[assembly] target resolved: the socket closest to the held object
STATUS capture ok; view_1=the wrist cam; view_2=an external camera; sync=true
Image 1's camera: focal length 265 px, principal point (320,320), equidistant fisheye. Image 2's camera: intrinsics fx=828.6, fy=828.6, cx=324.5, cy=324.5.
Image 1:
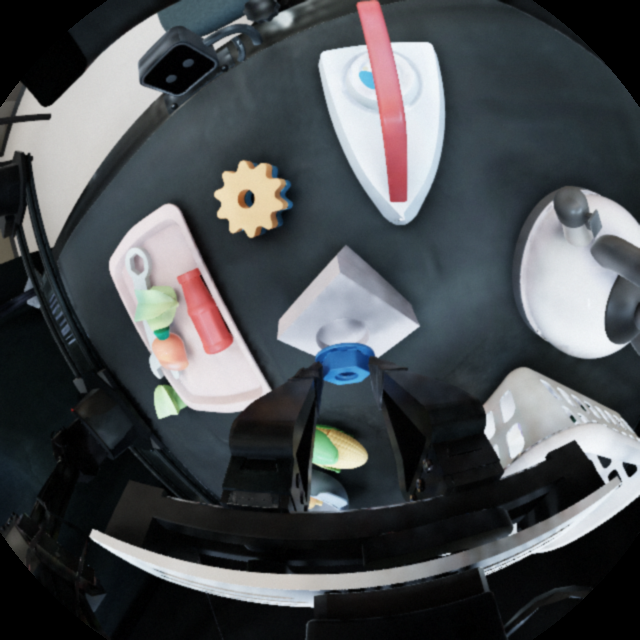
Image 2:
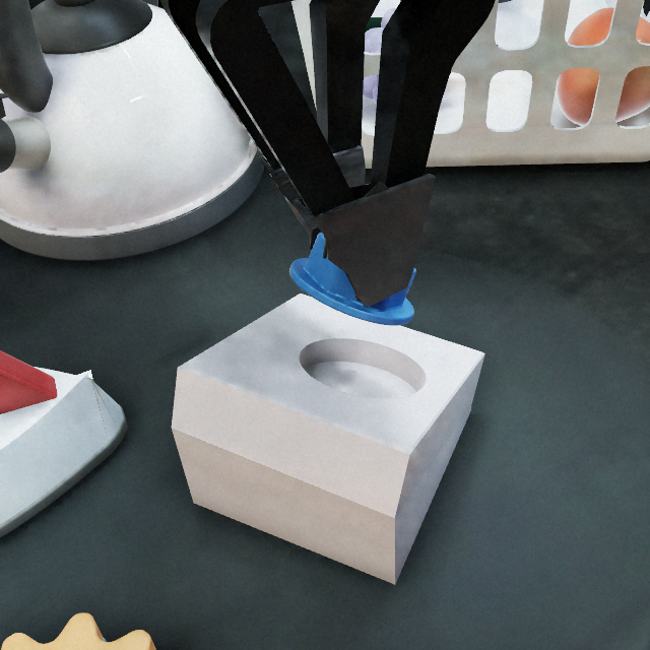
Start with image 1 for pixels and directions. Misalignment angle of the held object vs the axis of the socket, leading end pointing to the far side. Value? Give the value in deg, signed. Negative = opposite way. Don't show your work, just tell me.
-12
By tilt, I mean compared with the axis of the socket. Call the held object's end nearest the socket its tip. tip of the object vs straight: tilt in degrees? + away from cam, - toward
-12°
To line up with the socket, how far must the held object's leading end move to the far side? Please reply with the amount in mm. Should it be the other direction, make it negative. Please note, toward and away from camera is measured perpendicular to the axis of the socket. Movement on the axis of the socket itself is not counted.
8
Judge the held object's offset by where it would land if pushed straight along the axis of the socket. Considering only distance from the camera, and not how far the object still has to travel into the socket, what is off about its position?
It is too close to the camera
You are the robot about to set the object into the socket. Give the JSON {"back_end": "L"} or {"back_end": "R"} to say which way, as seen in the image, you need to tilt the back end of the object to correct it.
{"back_end": "R"}
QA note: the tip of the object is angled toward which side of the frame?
Right
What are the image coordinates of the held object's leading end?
(344,356)
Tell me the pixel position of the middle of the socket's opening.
(342,337)
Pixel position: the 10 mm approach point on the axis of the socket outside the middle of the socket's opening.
(344,349)
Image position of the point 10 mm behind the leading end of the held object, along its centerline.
(346,372)
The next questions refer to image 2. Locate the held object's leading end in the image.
(350,294)
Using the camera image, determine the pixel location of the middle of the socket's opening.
(362,366)
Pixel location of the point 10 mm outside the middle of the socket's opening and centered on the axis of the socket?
(369,333)
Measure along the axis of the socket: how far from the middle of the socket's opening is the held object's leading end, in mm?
21 mm
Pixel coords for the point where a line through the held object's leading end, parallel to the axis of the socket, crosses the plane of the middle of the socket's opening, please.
(336,367)
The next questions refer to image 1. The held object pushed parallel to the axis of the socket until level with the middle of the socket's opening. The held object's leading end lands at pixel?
(341,329)
